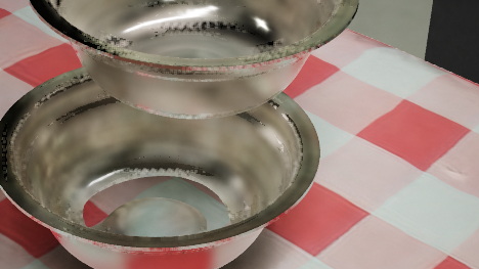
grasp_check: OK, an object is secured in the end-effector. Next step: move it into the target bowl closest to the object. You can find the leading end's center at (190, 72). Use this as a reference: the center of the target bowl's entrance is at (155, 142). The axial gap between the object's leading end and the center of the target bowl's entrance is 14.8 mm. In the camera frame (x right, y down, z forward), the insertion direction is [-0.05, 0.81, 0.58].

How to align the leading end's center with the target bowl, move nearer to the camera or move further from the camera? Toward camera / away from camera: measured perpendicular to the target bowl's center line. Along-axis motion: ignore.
Nearer
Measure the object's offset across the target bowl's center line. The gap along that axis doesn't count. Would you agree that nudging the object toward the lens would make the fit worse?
No
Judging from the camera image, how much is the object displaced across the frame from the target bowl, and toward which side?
14 mm toward the right
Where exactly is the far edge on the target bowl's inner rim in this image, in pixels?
(157, 64)
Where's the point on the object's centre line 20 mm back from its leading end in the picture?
(192, 31)
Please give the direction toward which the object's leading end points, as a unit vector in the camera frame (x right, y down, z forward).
[-0.06, 0.82, 0.58]
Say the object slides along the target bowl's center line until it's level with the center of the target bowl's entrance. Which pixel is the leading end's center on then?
(190, 102)
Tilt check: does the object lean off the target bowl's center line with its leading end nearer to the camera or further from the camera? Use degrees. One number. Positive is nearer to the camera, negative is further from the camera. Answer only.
0
